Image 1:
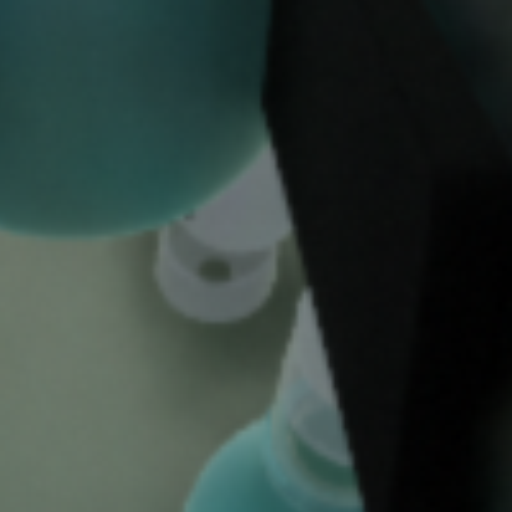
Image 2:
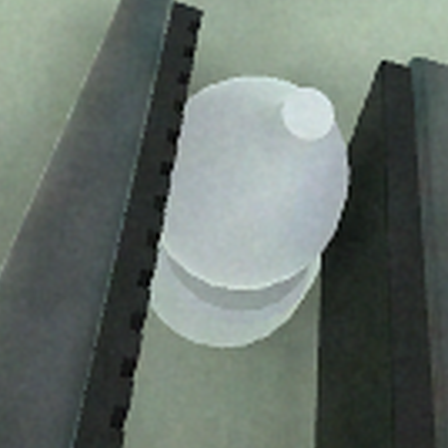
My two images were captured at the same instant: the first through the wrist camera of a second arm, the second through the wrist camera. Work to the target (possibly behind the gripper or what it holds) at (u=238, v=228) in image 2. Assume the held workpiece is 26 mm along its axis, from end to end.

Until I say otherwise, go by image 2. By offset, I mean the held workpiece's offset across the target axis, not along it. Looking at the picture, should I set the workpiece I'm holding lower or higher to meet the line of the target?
lower
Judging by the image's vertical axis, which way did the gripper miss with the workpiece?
Up
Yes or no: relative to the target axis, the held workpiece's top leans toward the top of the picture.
no
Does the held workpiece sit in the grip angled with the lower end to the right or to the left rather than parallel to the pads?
left
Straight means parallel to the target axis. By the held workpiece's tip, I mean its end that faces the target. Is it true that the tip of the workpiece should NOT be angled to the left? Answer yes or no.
yes
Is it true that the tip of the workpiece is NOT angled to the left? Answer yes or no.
no
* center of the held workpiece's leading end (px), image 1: (238, 202)
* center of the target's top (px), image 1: (220, 236)
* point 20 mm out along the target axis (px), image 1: (230, 165)
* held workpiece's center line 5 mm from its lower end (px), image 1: (239, 183)
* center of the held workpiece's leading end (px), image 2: (238, 190)
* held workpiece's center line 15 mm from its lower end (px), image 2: (276, 149)
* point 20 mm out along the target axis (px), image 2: (275, 171)
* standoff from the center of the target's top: 11 mm
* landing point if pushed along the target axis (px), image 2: (221, 219)
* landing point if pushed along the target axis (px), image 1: (233, 238)
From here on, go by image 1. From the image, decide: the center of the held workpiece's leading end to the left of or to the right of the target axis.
right
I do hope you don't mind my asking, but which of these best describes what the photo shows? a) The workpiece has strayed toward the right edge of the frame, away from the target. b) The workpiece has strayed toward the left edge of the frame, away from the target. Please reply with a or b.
a
